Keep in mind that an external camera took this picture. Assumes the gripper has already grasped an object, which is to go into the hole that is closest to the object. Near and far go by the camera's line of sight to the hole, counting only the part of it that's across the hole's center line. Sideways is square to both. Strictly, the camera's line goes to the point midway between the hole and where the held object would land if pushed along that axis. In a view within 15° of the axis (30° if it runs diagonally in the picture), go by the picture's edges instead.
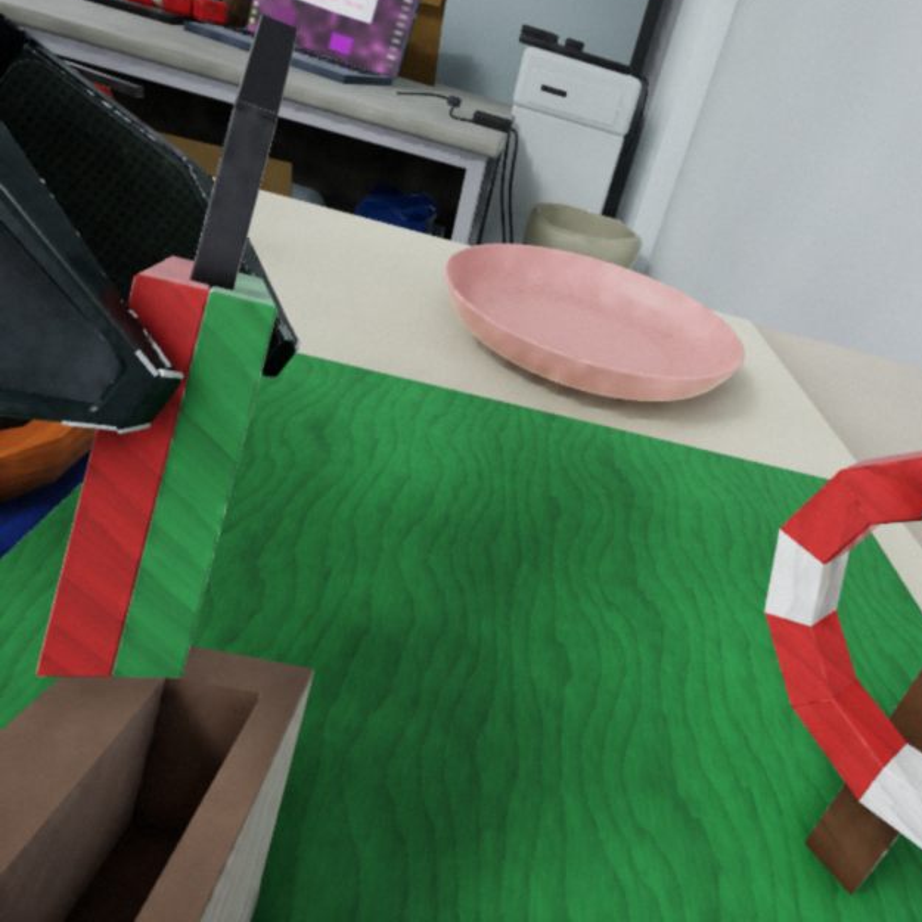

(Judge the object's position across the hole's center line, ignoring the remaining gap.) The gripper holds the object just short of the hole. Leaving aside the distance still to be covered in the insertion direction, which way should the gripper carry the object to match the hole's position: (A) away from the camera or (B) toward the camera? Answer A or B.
B
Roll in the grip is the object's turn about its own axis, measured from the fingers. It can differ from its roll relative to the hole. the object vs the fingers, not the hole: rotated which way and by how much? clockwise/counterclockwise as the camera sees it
counterclockwise, 19°
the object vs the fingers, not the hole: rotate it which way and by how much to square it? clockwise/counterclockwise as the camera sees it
clockwise, 19°
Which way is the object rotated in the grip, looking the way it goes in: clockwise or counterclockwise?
counterclockwise
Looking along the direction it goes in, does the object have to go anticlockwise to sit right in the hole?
No
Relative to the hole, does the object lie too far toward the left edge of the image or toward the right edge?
It lies too far toward the left edge.
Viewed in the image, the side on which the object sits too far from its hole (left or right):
Left
